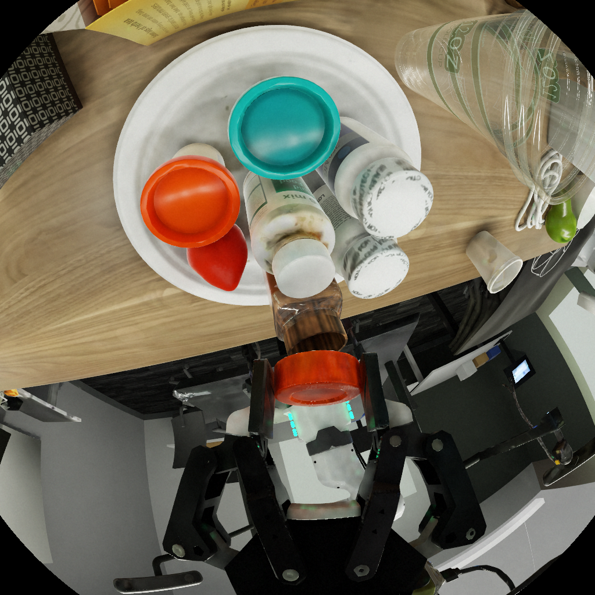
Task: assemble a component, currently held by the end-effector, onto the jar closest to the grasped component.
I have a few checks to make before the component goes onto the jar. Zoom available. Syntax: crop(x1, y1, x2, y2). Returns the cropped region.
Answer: crop(220, 240, 370, 390)
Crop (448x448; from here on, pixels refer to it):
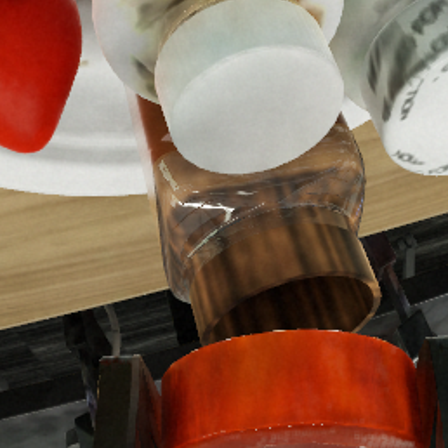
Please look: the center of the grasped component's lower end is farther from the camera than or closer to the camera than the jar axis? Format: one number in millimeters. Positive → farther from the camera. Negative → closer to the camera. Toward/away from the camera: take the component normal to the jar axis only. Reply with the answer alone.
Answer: -12.1
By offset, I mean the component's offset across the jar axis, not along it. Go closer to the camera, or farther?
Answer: Farther.
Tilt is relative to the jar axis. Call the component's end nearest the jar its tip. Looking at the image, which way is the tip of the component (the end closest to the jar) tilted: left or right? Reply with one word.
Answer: right
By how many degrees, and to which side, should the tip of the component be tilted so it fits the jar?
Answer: 13.0° to the left
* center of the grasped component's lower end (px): (288, 385)
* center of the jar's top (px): (293, 324)
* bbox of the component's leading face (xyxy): [161, 328, 414, 426]
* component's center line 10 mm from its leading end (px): (291, 439)
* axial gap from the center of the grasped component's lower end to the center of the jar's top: 16.6 mm
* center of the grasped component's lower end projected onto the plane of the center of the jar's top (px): (262, 304)
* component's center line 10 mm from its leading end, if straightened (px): (305, 437)
